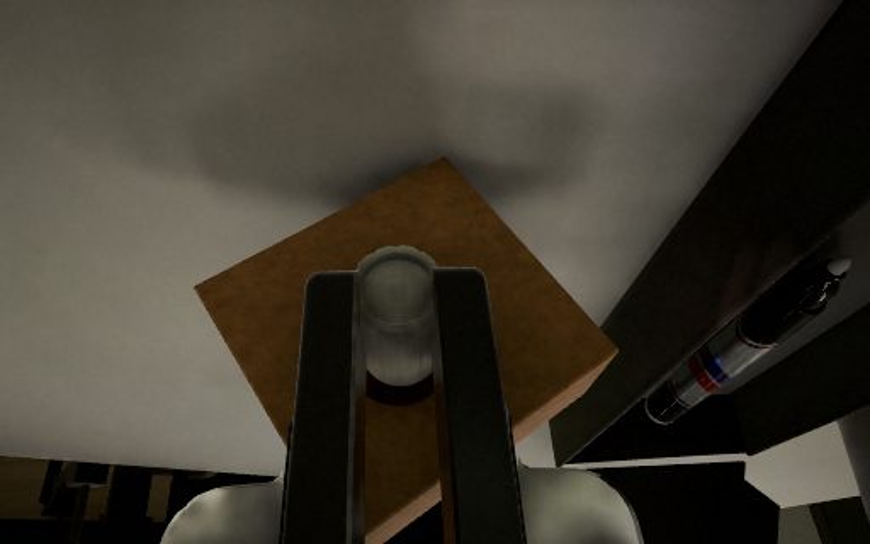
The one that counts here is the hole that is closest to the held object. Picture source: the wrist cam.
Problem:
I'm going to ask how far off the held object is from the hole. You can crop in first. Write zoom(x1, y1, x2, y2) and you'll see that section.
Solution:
zoom(290, 230, 510, 450)
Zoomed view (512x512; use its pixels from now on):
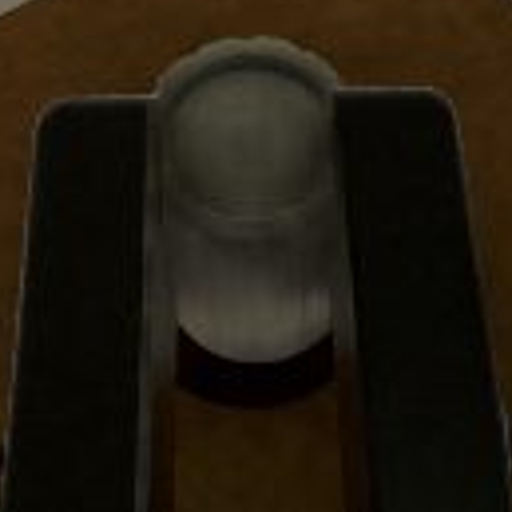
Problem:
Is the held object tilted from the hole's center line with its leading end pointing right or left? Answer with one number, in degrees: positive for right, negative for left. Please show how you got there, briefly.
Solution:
Leading end at (257, 272)
20 mm back along its center line: (252, 182)
If it were straight, that would be at (257, 152)
The difference has a component of 4.7 px left
At about 15.68 px/mm, that's 4.7 / 15.68 = 0.3 mm
Its back end leans asin(0.3 / 20) = 1° that way, so its leading end points right
Answer: 1
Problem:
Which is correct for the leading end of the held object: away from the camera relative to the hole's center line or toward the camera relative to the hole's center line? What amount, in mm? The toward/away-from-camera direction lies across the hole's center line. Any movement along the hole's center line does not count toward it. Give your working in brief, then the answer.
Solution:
Leading end at (257, 272), hole at (251, 287)
Gap along the axis ≈ 2.6 mm
Pushed straight in, it lands at (257, 285)
Its miss has a component of 1.8 px away from the camera
Scale that way ≈ 11.89 px/mm
Offset = 1.8 / 11.89 = 0.2 mm
Answer: away, 0.2 mm
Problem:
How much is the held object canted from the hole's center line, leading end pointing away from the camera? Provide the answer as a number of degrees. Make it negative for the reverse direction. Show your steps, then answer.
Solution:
If it were straight, the held object would be seen about 23° from end-on
It's seen about 17° from end-on
Its back end leans 23 - 17 = 6° toward the camera, so its leading end points away from the camera
Answer: 6
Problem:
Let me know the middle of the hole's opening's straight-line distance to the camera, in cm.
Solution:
11.1 cm
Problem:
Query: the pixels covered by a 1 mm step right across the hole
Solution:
12.8
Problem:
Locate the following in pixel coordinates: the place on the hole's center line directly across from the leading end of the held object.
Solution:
(251, 274)
